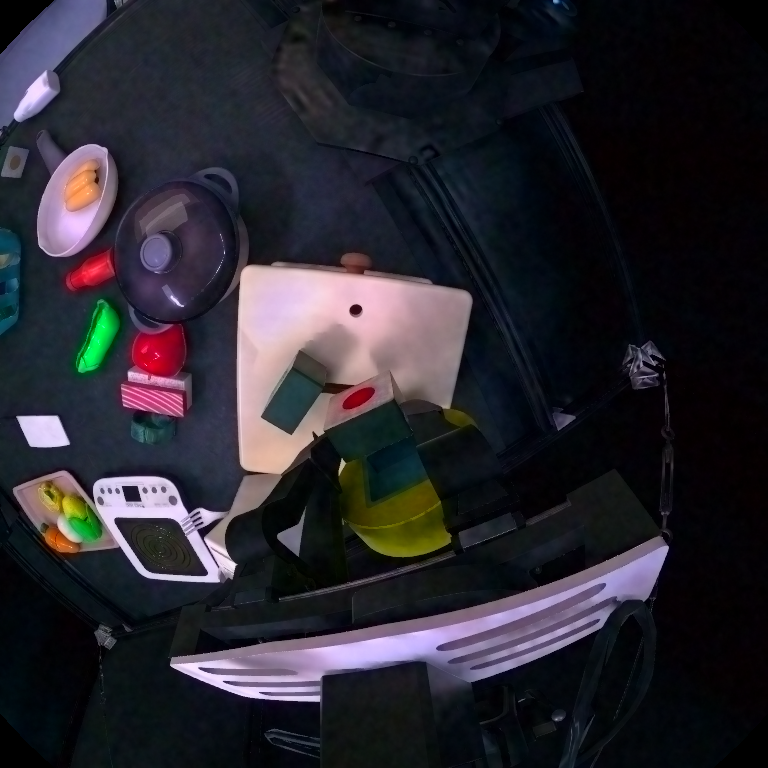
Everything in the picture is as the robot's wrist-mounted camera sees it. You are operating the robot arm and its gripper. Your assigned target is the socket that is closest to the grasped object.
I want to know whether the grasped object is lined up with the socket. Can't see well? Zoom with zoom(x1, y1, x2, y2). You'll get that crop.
zoom(300, 370, 470, 540)
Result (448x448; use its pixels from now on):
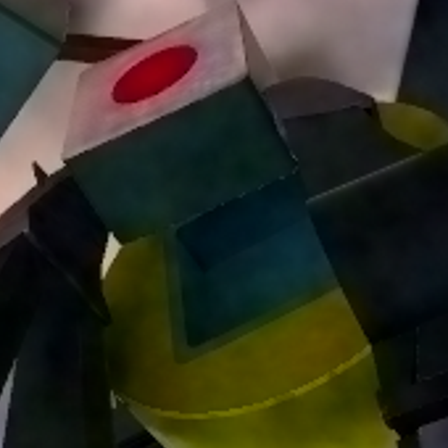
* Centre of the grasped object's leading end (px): (204,160)

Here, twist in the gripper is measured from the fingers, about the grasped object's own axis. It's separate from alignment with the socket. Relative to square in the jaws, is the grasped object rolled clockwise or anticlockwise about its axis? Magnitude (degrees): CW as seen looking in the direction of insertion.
0°
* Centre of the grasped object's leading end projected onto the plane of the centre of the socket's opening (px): (237,208)
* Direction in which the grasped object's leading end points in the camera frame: [0.44, 0.82, 0.38]
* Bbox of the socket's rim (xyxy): [174, 141, 386, 351]

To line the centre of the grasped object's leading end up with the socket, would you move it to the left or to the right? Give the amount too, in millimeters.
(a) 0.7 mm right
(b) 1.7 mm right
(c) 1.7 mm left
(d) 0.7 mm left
b
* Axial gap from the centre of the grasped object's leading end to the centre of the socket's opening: 13.6 mm

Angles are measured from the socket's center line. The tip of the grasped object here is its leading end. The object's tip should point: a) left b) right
b

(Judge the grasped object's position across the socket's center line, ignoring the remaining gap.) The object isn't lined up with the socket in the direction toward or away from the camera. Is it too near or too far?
Too far
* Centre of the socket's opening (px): (269,239)
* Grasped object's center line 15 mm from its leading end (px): (169,100)
